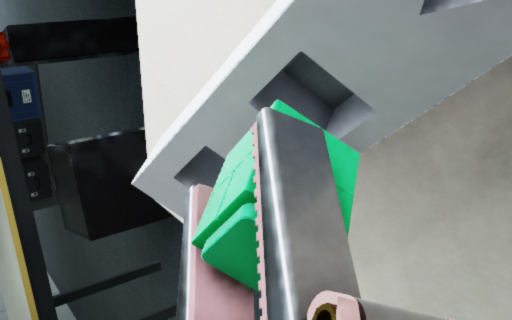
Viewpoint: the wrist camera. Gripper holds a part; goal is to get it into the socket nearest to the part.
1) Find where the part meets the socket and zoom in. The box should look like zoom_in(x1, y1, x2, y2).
zoom_in(160, 0, 440, 280)
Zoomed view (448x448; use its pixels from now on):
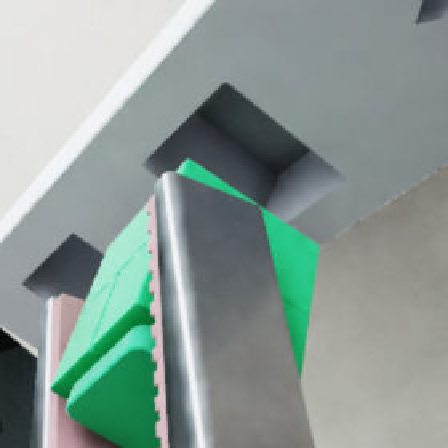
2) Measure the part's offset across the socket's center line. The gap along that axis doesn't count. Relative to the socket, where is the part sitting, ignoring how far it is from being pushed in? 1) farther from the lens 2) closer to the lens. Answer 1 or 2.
1
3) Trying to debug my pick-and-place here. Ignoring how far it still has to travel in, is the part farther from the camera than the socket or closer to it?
Farther
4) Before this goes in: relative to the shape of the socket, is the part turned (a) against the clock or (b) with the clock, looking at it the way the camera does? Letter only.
a
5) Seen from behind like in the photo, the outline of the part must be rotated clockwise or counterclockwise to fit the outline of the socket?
clockwise
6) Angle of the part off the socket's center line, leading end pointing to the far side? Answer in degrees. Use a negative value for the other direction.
+6
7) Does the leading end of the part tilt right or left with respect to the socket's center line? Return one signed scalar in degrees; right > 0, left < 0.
-4
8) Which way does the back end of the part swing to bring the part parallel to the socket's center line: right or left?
Left
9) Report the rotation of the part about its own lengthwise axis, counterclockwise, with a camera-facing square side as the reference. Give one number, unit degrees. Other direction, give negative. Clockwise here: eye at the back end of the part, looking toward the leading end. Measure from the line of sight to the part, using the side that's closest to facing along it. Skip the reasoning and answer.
-23
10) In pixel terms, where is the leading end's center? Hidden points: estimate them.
(209, 247)
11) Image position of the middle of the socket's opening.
(239, 171)
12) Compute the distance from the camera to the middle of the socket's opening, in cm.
18.6 cm
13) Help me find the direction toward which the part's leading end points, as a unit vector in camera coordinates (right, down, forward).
[0.23, -0.67, 0.71]
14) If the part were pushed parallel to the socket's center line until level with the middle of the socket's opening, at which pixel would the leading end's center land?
(237, 179)
